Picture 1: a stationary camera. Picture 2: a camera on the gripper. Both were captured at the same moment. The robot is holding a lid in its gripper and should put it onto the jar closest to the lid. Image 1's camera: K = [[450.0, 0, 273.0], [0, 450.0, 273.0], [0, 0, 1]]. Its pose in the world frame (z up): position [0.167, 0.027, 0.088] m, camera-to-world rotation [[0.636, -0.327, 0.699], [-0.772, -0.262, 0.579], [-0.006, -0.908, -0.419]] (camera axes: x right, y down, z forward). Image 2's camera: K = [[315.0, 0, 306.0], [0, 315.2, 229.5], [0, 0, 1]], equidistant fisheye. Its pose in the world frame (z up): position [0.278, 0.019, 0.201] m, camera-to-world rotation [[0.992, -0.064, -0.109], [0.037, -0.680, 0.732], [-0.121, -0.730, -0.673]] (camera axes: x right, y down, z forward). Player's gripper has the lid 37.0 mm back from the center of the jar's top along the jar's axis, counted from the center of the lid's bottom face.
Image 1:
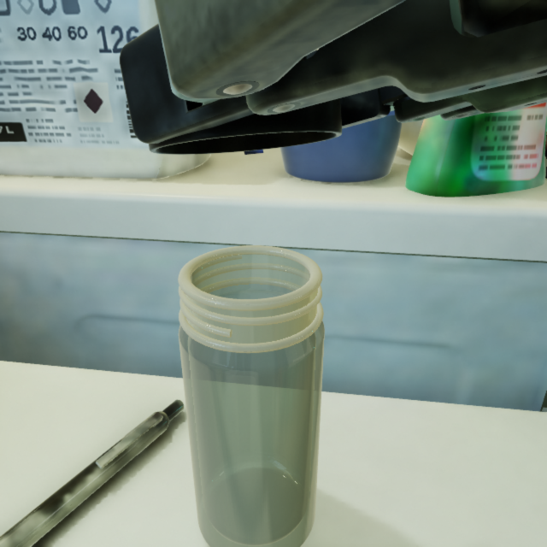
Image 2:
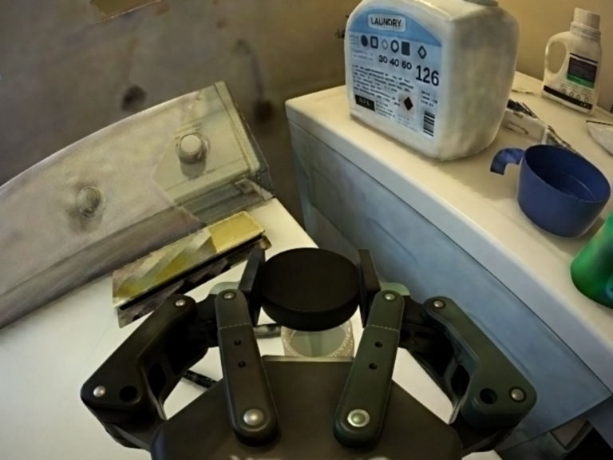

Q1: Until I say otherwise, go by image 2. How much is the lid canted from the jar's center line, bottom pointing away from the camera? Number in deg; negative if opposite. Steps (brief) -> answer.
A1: If it were straight, the lid would be seen about 36° from end-on
It's seen about 47° from end-on
Its tail end leans 47 - 36 = 11° away from the camera, so its bottom points toward the camera
Answer: -11
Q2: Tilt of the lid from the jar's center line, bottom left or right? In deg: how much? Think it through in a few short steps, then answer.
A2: Bottom at x=309, y=295
10 mm back along its center line: x=309, y=280
If it were straight, that would be at x=306, y=283
The difference has a component of 3.2 px right
At about 2.03 px/mm, that's 3.2 / 2.03 = 1.6 mm
Its tail end leans asin(1.6 / 10) = 9° that way, so its bottom points left
Answer: left, 9°
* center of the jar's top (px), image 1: x=250, y=269
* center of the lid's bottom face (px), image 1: x=247, y=144
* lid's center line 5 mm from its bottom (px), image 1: x=245, y=125
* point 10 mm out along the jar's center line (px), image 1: x=249, y=238
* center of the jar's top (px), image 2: x=316, y=329
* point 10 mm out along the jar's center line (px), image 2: x=314, y=321
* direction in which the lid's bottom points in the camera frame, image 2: [-0.01, 0.86, 0.51]
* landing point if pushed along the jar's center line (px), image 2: x=316, y=329
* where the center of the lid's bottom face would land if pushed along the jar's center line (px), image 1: x=250, y=268
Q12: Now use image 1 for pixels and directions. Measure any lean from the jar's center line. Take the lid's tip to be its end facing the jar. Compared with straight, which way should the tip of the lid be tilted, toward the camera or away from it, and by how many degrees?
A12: Away from the camera, 13°
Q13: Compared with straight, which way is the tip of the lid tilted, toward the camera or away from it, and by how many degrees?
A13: Toward the camera, 13°
